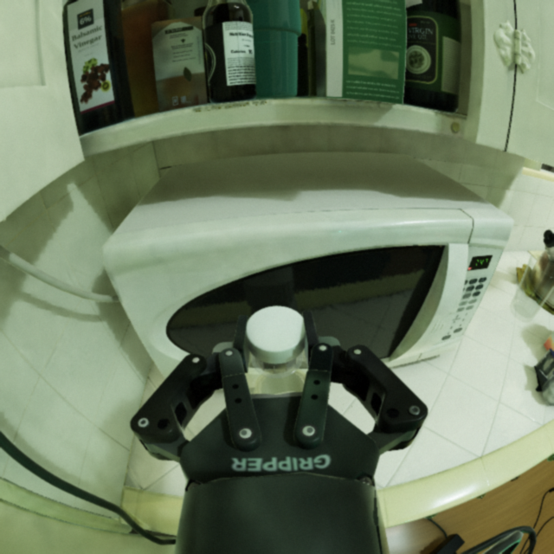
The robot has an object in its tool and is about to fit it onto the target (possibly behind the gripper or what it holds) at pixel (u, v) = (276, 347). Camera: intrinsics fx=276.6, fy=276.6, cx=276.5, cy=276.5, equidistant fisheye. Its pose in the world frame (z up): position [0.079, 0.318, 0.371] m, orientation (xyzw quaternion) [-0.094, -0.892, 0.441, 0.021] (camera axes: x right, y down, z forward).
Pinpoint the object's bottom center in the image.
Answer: (276, 339)
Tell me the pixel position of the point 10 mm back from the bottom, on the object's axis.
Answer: (275, 330)
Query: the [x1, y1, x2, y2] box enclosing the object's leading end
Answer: [247, 318, 306, 364]
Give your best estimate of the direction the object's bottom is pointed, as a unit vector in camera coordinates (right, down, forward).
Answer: [0.04, 0.79, 0.62]
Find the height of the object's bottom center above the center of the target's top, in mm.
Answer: 14.2
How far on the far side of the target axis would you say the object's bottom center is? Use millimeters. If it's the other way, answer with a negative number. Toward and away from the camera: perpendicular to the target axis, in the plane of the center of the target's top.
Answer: -4.8
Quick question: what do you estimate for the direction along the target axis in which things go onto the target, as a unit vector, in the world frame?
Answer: [0.00, 0.00, -1.00]
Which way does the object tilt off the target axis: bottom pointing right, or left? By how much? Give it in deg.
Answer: 0.4° left
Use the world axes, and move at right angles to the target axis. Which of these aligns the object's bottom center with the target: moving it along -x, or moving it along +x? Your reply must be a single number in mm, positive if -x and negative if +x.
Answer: -0.1
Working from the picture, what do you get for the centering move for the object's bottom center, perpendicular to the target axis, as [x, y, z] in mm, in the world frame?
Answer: [0.1, -4.8, 0.0]
